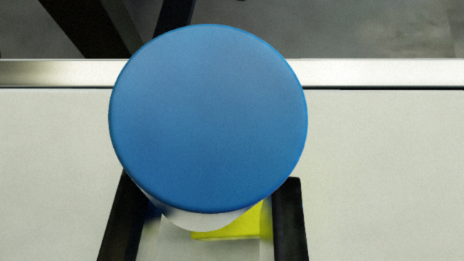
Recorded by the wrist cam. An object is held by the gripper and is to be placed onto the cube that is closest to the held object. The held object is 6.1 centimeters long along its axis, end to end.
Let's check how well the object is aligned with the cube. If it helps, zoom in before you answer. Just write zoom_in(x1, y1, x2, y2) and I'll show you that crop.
zoom_in(80, 11, 330, 261)
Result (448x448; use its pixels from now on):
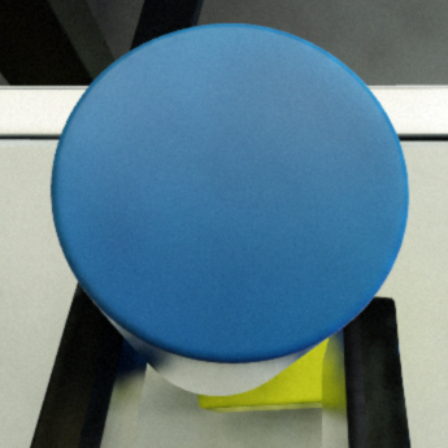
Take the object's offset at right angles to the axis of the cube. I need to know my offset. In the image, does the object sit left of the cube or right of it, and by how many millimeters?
Left of it, 9.5 mm
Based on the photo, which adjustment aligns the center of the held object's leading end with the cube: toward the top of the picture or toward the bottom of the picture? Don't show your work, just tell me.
down
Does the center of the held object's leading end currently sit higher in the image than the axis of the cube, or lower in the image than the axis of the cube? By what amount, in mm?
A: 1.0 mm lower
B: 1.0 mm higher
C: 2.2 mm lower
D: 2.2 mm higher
D
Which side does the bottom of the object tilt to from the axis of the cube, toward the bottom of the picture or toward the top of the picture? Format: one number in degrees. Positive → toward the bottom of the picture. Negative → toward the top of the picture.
-1
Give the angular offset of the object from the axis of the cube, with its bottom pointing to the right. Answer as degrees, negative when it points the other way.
-7
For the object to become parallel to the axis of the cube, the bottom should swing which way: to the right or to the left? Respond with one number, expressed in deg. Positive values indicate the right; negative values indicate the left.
7
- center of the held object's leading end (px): (219, 303)
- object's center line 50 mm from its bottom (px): (235, 219)
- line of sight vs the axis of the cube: 9 degrees
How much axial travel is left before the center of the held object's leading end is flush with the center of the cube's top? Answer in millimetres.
Can't tell exactly from nearly end-on: about 0 to 13 mm. A look from the side would help.
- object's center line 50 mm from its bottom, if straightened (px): (173, 209)
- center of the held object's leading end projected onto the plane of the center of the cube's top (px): (222, 308)
